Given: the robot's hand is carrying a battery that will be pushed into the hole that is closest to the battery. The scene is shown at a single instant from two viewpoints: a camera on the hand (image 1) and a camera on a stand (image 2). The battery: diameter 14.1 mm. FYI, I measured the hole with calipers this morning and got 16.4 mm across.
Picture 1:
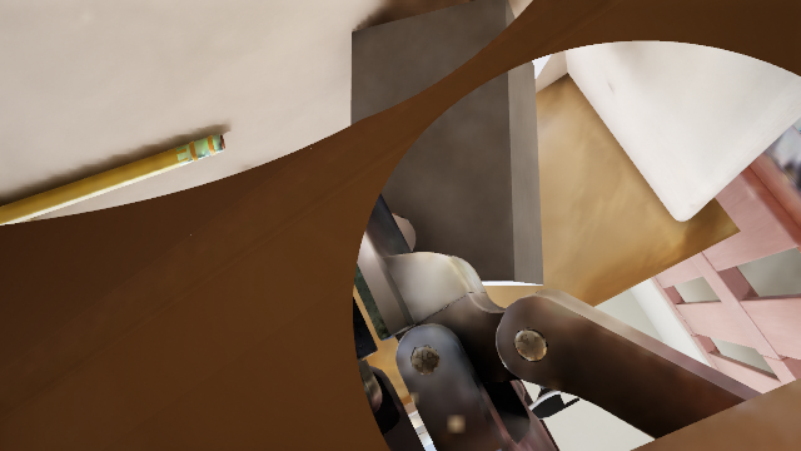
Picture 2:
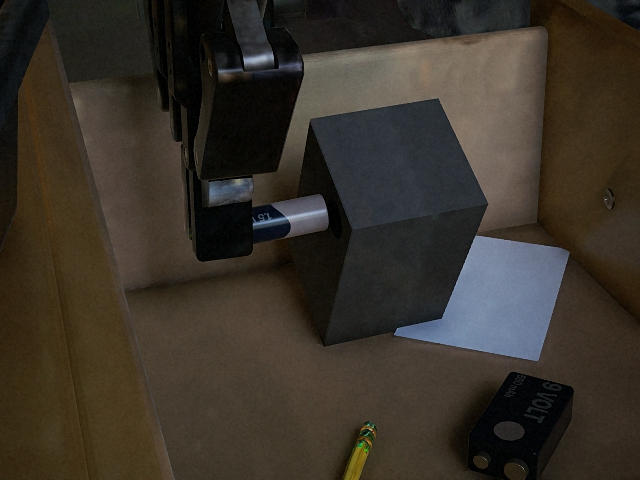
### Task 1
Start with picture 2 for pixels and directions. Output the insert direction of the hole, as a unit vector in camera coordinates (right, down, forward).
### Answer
[0.95, -0.18, 0.26]

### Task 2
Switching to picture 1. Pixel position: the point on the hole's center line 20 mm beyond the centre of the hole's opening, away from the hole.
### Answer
(359, 231)

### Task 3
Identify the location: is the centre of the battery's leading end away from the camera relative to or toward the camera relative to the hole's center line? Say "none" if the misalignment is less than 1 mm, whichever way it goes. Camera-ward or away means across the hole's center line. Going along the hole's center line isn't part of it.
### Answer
toward

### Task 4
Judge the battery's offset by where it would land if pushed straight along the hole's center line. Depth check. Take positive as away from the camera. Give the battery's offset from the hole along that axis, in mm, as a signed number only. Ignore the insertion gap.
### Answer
-3.6

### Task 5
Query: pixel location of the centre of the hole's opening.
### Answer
(390, 238)

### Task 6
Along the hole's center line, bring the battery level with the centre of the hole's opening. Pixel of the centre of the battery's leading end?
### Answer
(400, 240)

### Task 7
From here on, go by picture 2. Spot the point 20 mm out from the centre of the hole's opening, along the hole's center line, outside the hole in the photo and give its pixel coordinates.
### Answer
(284, 227)

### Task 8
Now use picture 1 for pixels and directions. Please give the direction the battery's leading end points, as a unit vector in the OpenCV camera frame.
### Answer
[0.42, 0.14, 0.90]

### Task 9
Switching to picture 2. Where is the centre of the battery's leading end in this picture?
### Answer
(326, 211)

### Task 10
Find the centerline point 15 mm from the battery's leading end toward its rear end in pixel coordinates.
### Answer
(288, 218)

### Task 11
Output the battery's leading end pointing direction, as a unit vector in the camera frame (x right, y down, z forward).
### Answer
[0.95, -0.20, 0.25]

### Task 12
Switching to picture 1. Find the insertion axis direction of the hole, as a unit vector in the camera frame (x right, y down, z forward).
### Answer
[0.41, 0.13, 0.90]

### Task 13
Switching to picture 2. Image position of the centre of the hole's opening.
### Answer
(334, 218)

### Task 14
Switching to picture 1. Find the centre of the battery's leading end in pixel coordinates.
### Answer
(396, 240)

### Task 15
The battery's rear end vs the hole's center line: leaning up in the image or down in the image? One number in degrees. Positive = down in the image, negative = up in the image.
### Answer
-1

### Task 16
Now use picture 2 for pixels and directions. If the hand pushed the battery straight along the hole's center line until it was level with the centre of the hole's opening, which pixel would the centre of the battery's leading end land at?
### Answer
(332, 210)

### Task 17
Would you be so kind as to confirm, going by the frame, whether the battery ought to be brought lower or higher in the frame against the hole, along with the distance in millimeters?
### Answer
Lower, 3.4 mm

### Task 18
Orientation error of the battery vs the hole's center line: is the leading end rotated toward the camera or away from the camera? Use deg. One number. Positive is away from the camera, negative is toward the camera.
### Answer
-1

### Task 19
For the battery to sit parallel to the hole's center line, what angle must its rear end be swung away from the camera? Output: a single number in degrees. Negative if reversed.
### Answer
-1
